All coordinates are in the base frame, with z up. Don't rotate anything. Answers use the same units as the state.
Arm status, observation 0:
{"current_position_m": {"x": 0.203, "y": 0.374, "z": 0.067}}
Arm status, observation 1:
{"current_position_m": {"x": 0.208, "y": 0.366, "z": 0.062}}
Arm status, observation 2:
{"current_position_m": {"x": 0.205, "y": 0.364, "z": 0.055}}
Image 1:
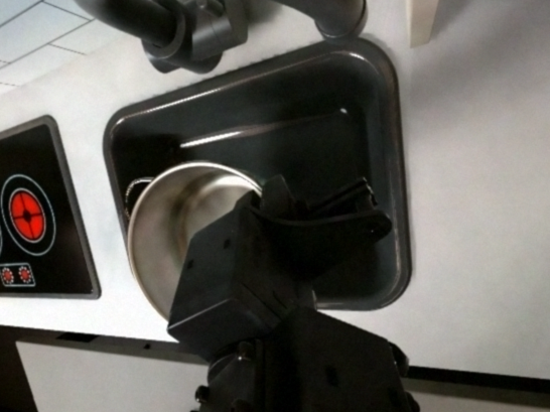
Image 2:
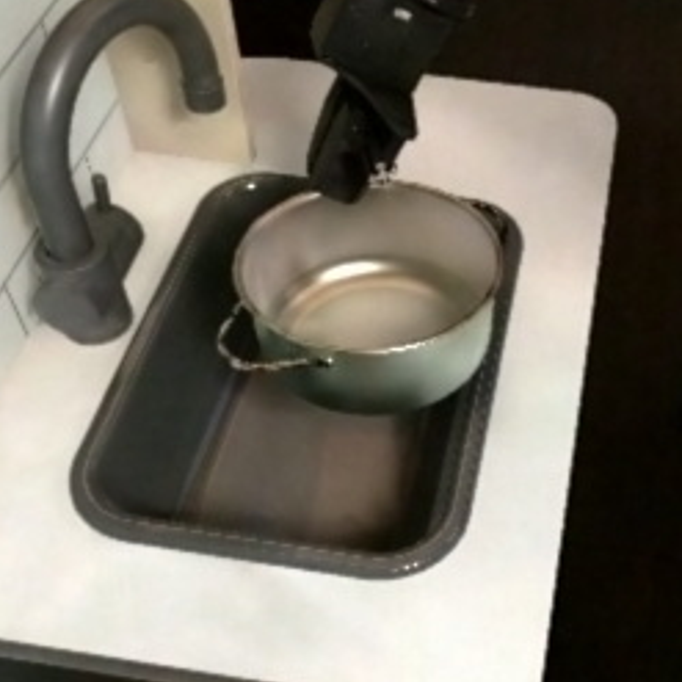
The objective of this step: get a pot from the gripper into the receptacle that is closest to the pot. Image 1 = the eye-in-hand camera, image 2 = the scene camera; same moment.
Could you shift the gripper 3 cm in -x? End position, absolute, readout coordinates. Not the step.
{"x": 0.175, "y": 0.364, "z": 0.055}
